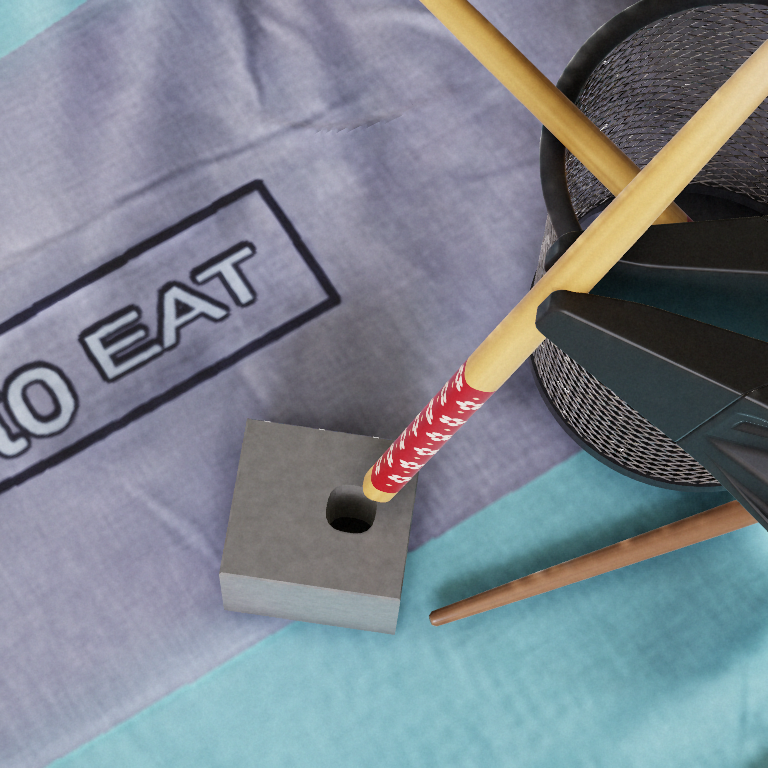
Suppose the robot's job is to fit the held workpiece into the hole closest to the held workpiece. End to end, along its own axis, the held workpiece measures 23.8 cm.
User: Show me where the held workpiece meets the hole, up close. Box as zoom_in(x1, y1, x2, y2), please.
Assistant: zoom_in(290, 430, 460, 600)
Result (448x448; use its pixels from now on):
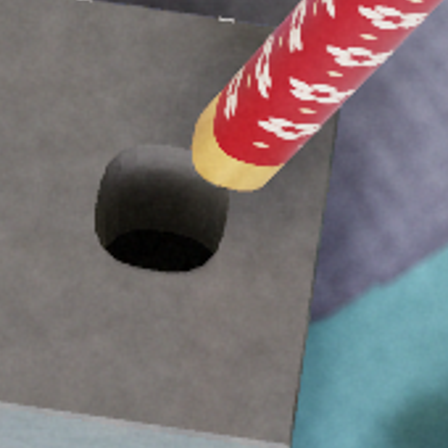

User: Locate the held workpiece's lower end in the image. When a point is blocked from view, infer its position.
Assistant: (232, 150)

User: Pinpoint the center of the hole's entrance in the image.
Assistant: (161, 208)

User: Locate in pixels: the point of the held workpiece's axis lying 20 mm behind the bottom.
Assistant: (289, 87)

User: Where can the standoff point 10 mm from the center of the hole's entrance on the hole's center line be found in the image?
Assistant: (164, 172)

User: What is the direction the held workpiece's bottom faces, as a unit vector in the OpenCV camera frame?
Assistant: [-0.24, 0.31, 0.92]

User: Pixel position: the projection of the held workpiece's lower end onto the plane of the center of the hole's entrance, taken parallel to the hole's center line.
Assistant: (228, 181)

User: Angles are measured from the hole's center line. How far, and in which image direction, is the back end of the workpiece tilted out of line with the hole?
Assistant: 12° to the right

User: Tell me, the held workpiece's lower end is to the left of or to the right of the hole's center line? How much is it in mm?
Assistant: 5.7 mm right

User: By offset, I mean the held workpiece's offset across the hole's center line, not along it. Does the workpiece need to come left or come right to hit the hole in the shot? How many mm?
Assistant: Left, 5.7 mm

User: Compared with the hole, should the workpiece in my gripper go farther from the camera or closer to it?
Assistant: It should go closer to the camera.

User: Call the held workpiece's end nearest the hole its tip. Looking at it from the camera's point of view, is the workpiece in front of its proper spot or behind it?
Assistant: behind

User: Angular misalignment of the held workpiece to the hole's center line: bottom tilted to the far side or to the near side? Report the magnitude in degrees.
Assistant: 2° to the far side
